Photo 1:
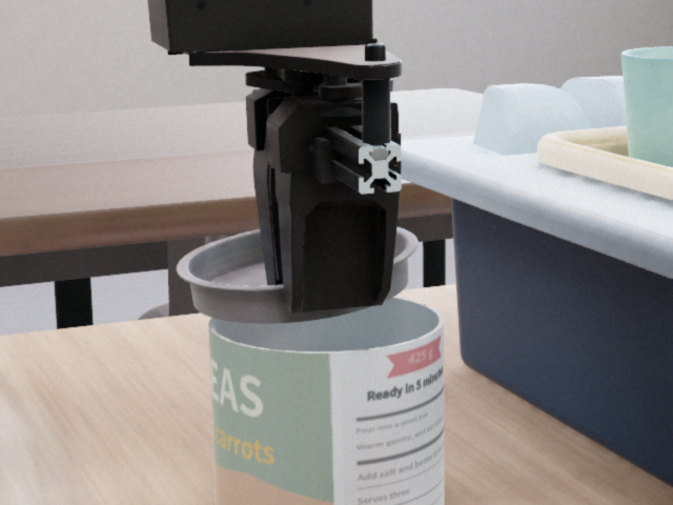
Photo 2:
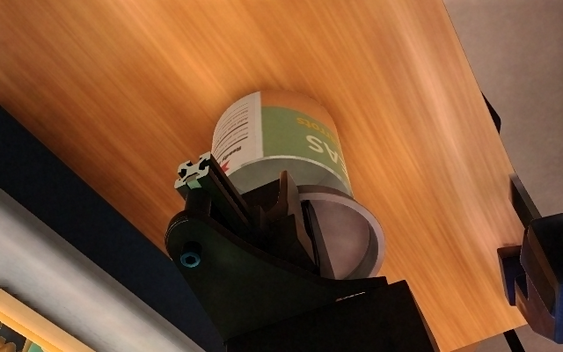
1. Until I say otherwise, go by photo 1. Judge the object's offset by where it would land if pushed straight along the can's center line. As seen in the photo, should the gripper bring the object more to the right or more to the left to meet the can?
It should bring it more to the right.
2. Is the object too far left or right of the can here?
left
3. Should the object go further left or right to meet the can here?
right
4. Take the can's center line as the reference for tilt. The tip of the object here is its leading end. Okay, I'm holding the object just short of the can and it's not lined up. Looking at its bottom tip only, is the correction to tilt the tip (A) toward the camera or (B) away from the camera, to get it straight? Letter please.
A
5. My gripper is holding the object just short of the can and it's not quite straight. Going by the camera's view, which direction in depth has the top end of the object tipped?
Toward the camera
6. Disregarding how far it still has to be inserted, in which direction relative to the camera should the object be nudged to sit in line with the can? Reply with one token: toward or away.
toward
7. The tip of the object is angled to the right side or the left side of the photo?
It is angled to the right side.
